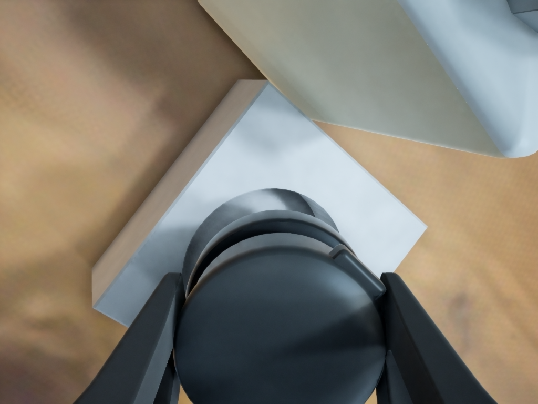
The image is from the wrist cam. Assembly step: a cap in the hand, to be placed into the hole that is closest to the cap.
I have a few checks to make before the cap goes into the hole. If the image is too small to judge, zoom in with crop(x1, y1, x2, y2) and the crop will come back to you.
crop(120, 84, 440, 404)
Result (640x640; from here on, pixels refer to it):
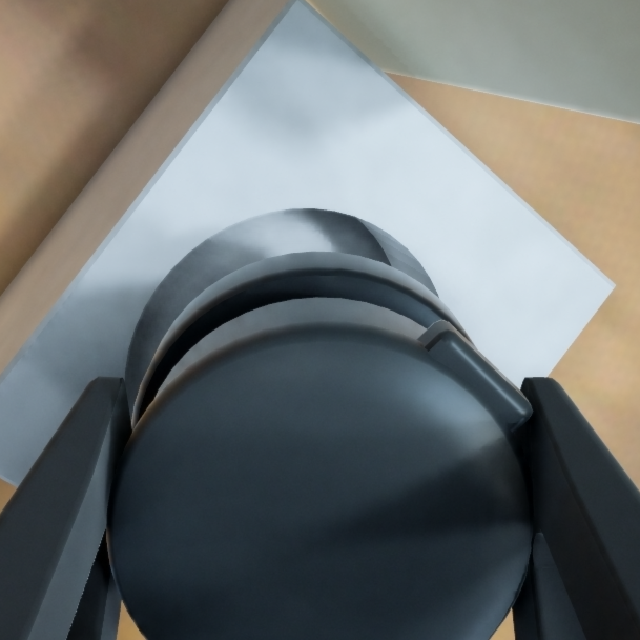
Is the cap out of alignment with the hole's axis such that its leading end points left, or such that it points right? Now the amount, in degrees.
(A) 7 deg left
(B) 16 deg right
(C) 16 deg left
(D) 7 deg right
B
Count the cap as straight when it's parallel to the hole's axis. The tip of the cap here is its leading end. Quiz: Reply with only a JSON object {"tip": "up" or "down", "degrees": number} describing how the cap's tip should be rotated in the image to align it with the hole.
{"tip": "up", "degrees": 3}
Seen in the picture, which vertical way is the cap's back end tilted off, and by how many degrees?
Up, 3°
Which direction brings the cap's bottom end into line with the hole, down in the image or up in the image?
up
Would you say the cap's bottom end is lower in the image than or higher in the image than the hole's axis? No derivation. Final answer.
lower
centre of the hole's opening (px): [295, 371]
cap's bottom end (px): [315, 413]
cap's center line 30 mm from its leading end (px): [333, 521]
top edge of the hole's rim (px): [294, 204]
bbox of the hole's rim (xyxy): [124, 208, 447, 523]
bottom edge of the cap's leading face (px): [315, 570]
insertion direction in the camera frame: [-0.33, -0.23, 0.92]
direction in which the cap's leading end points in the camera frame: [-0.05, -0.19, 0.98]
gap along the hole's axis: 6.4 mm
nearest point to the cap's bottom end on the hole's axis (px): [311, 388]
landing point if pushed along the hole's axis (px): [299, 394]
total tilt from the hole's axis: 17 deg
